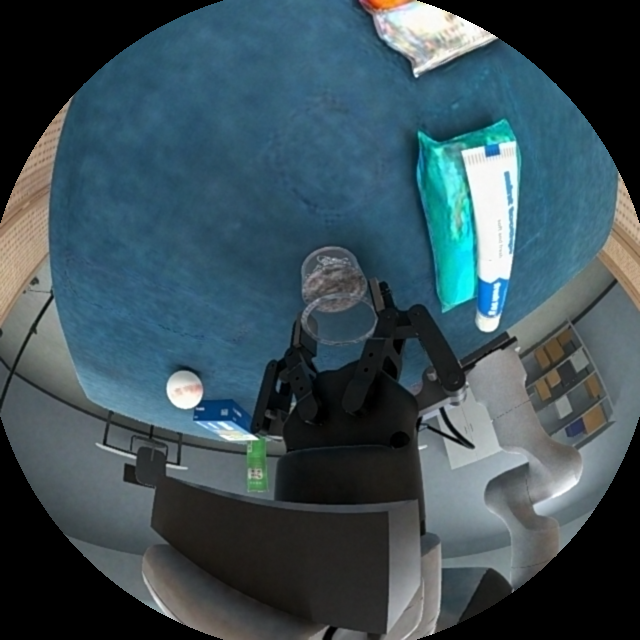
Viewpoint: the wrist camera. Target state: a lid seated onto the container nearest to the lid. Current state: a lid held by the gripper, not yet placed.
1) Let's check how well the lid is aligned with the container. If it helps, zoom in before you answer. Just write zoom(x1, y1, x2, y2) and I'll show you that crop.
zoom(280, 210, 420, 350)
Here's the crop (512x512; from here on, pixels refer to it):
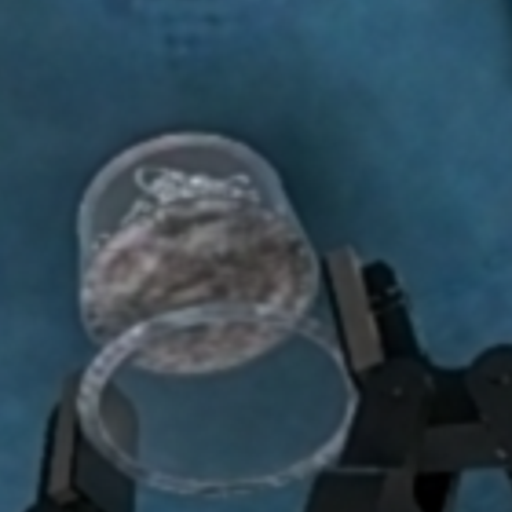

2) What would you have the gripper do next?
Swing the lid's rear end 6 degrees right, pivoting on its leading end. Move the lid 3.0 mm away from the camera. Then guide it straight on.
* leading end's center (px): (223, 390)
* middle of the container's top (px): (200, 294)
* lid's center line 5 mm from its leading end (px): (224, 408)
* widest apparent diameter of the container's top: 241 px
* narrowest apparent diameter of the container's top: 175 px
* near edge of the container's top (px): (177, 199)
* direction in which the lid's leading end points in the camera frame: [0.00, -0.76, 0.65]
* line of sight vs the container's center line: 43 degrees
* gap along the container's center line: 33.7 mm
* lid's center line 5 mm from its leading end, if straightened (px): (227, 408)
